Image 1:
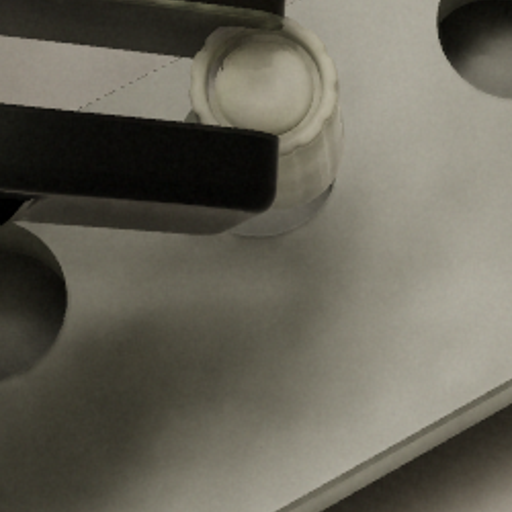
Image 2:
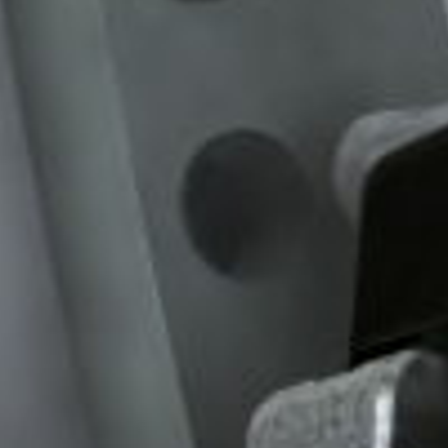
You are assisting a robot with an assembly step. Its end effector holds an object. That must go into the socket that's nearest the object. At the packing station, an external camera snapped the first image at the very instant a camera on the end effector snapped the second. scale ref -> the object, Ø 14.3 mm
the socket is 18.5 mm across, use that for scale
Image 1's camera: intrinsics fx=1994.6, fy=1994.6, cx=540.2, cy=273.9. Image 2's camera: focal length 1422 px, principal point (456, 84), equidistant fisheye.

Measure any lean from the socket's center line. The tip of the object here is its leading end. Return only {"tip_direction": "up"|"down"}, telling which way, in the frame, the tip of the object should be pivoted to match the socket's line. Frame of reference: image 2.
{"tip_direction": "down"}
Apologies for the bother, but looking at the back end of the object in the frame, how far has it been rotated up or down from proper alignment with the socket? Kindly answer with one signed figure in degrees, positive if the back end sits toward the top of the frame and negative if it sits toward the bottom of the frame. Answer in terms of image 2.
-5°
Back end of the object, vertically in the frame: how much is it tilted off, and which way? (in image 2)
5°, down
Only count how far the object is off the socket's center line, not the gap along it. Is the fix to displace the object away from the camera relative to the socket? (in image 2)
No
